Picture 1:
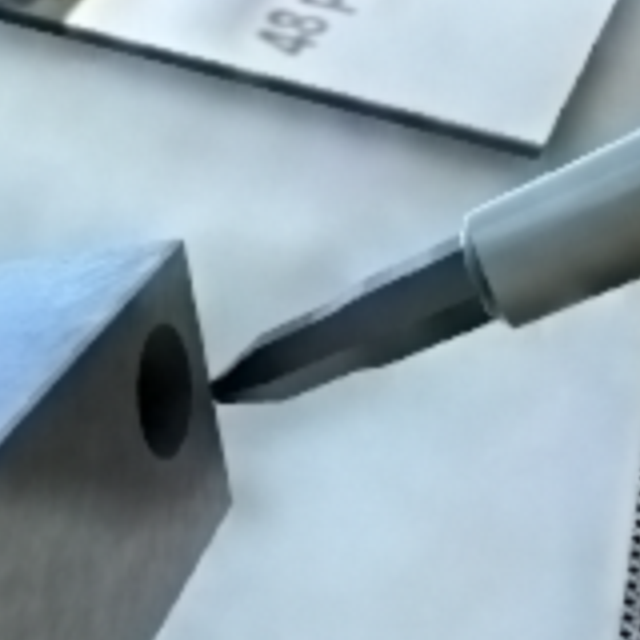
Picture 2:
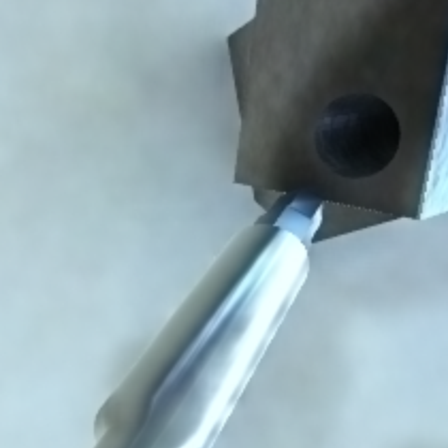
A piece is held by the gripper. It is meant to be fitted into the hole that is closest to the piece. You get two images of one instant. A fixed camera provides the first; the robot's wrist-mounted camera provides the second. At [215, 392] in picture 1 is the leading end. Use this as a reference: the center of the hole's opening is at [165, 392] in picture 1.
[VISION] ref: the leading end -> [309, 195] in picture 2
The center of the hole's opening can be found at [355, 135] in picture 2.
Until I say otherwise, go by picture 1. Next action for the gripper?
Tilt the piece's rear end 20 degrees toward the bottom of the picture, pivoting on its leading end. Move the piece 9.4 mm toward the viewer. Then slide it straight in.

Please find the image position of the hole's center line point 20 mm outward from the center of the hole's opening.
[454, 377]

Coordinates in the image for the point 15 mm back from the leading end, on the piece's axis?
[396, 313]

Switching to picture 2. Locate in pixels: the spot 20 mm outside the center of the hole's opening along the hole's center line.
[263, 154]

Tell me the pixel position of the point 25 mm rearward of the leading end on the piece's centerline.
[257, 273]

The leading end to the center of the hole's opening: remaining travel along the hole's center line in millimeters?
0.4 mm

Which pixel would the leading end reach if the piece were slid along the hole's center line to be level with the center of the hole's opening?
[310, 195]

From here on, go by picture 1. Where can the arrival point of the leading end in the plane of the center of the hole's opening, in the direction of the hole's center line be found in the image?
[210, 393]

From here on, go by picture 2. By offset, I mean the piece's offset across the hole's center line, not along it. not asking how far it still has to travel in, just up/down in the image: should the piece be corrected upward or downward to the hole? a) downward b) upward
b

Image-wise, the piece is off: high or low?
Low
